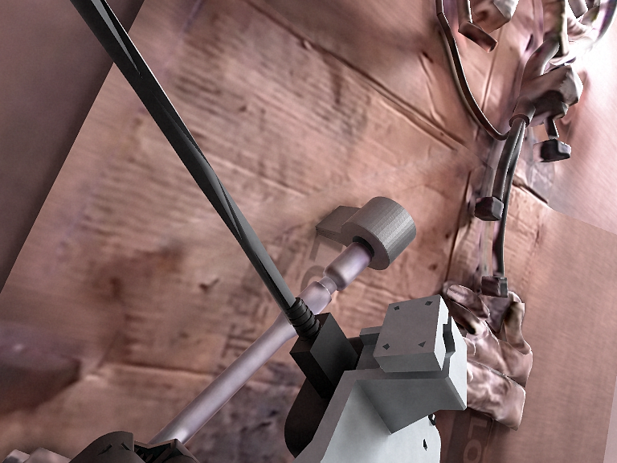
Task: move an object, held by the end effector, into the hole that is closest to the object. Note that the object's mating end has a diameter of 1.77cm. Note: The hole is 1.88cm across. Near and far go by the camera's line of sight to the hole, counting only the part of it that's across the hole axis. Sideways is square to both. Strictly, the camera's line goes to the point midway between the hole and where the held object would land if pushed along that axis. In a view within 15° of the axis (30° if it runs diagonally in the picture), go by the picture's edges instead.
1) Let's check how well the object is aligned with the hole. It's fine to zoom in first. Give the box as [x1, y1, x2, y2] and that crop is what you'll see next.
[310, 210, 410, 310]
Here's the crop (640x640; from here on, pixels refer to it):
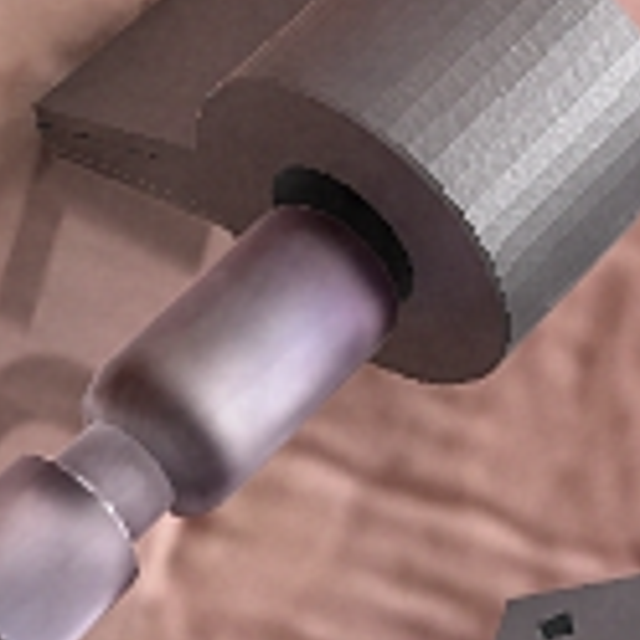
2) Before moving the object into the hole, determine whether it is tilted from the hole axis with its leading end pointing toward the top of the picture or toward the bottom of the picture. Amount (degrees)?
0°
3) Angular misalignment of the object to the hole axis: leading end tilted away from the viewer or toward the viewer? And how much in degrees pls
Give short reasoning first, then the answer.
If it were straight, the object would be seen about 63° from end-on
It's seen about 59° from end-on
Its tail end leans 63 - 59 = 4° toward the viewer, so its leading end points away from the viewer
=> Away, 4°
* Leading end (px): x=332, y=269
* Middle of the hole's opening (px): x=341, y=237
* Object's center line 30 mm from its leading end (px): x=141, y=453
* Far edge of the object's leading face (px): x=301, y=299
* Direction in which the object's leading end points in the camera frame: [0.70, -0.57, 0.44]
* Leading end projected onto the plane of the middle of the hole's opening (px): x=354, y=249
